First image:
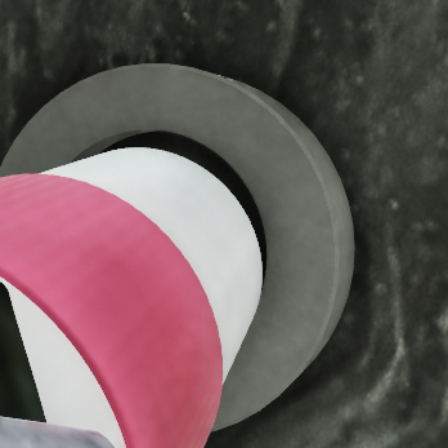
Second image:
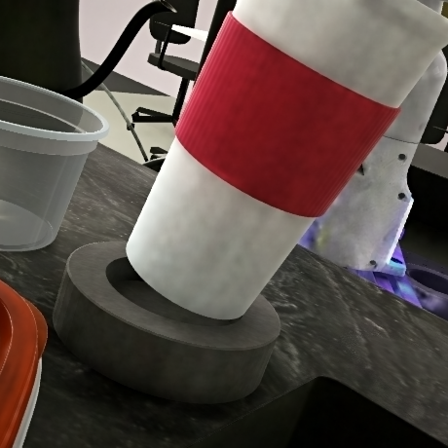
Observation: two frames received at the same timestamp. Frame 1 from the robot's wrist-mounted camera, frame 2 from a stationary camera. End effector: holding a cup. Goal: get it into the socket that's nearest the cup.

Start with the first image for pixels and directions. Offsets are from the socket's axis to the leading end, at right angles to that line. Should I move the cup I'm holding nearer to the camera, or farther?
I should move it farther.

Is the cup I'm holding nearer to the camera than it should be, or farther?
It's nearer than it should be.

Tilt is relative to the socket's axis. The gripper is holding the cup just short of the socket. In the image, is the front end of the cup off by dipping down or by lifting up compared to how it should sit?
up

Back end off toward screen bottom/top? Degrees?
Toward screen bottom, 11°
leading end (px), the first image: (145, 262)
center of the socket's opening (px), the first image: (145, 250)
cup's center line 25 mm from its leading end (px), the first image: (113, 290)
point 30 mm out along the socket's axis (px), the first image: (106, 260)
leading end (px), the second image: (186, 276)
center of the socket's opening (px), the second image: (175, 289)
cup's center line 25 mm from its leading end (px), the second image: (210, 235)
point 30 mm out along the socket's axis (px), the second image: (193, 234)
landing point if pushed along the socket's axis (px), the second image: (181, 289)
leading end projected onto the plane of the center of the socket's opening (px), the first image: (154, 260)

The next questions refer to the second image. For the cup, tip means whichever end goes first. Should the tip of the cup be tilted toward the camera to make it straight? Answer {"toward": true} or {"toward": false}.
{"toward": true}

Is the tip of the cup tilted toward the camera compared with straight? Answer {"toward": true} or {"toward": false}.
{"toward": false}

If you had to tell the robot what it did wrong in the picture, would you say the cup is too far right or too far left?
I'd say it's too far right.

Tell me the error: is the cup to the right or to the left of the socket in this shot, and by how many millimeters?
To the right, 3.3 millimeters
